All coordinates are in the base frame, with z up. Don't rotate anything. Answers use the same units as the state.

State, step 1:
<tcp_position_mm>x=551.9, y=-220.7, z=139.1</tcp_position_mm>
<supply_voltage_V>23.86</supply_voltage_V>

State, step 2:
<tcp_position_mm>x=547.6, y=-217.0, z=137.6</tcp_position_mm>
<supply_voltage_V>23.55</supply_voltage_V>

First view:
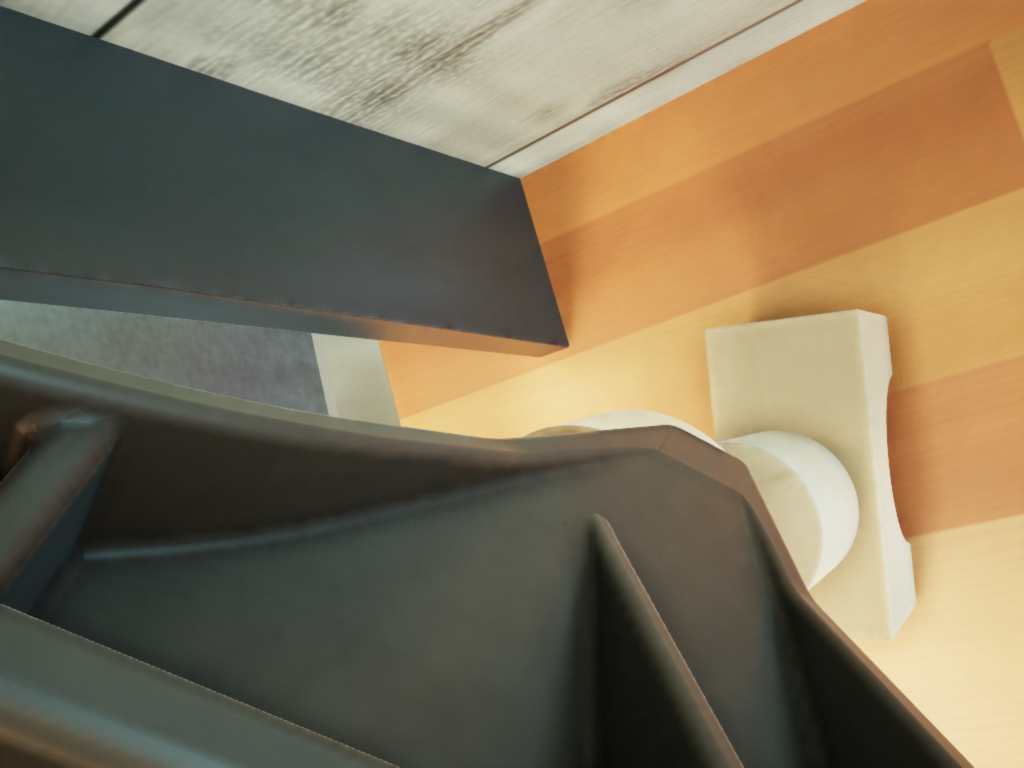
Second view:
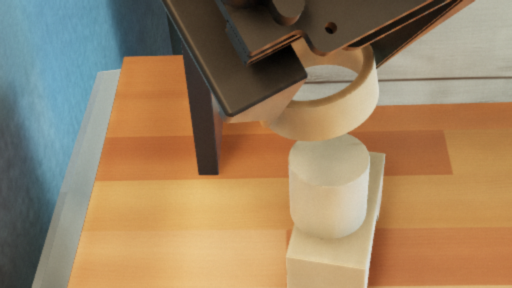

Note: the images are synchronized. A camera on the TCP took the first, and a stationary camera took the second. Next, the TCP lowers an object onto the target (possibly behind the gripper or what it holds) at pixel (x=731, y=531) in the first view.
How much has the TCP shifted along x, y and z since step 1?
x=-4.3, y=3.7, z=-1.5
